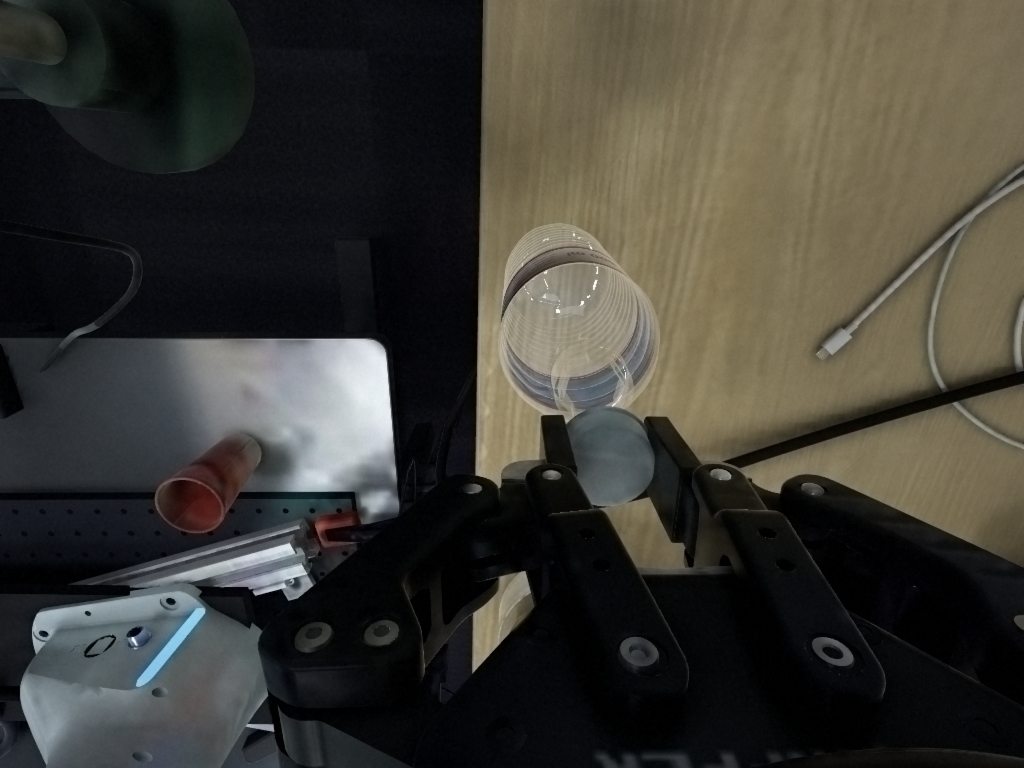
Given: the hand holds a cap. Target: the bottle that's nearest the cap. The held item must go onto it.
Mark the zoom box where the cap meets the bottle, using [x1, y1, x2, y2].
[510, 320, 740, 550]
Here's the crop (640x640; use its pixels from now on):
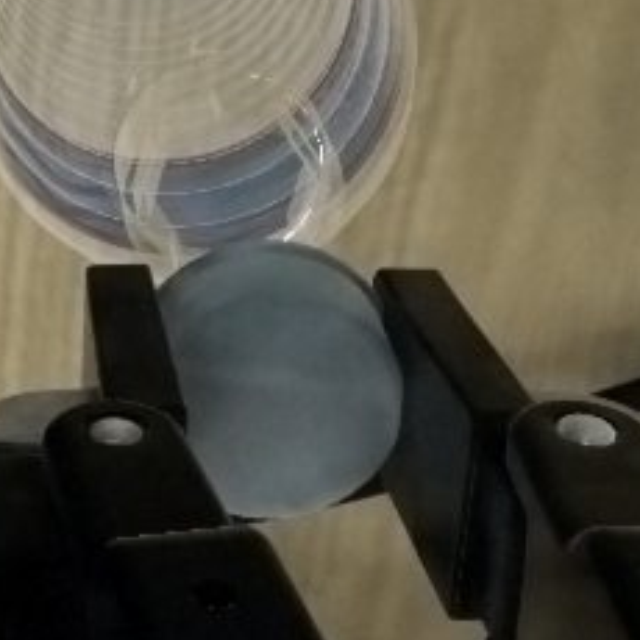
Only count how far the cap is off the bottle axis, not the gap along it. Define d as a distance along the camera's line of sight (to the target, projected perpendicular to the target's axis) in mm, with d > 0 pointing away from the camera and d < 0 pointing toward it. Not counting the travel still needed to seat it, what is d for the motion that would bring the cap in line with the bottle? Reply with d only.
-14.3
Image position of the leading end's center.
[259, 357]
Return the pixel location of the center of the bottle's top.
[233, 201]
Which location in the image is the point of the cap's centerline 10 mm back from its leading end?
[274, 404]
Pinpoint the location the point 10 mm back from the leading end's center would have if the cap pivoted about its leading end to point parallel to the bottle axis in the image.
[273, 404]
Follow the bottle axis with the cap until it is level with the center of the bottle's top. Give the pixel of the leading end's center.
[246, 313]
